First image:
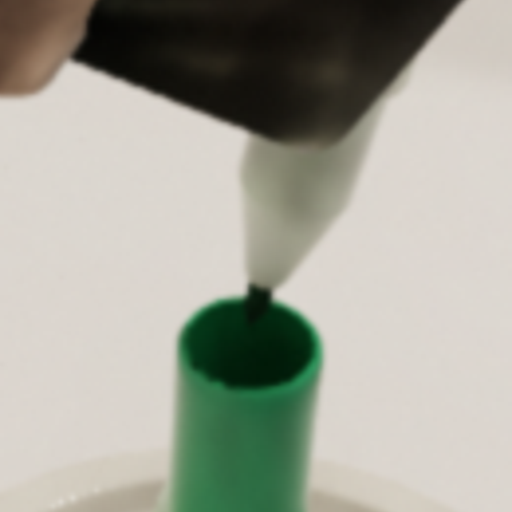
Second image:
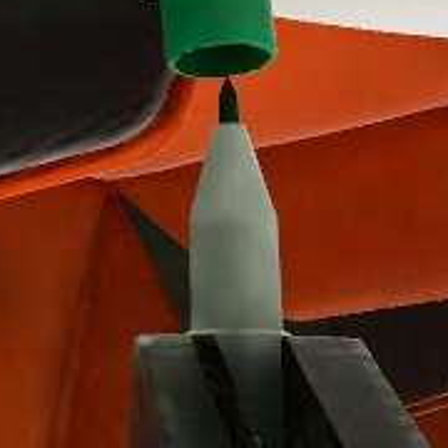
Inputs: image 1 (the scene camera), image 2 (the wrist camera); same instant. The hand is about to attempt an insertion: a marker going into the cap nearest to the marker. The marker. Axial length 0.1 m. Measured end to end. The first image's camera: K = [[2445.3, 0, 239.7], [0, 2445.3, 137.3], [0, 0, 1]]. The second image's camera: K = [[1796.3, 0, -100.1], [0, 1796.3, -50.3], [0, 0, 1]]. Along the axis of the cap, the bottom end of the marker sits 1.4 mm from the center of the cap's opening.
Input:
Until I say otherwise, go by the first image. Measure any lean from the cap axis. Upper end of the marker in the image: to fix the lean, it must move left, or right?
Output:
left

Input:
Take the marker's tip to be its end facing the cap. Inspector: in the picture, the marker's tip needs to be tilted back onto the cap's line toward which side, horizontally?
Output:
Right

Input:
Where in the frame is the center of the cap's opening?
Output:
[250, 343]

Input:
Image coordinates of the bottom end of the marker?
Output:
[248, 326]

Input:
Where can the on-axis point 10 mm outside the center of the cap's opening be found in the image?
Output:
[259, 239]

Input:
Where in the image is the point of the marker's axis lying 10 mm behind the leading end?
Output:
[282, 223]

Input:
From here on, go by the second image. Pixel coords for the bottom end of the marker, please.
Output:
[227, 74]

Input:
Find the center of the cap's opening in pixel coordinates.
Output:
[222, 61]

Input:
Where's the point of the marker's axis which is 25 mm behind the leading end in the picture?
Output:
[237, 336]

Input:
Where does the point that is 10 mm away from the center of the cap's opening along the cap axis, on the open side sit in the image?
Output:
[233, 159]

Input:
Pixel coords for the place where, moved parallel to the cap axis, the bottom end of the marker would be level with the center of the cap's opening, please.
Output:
[225, 60]

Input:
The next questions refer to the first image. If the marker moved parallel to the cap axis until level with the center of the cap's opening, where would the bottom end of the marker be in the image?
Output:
[247, 340]

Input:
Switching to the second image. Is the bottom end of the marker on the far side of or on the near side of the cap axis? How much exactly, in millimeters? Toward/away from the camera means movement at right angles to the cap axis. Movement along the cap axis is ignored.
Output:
Near side, 0.1 mm

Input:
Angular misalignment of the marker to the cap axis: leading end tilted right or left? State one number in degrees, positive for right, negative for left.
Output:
+4

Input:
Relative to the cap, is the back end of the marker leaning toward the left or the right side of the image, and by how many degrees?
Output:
Toward the left side, 4 degrees
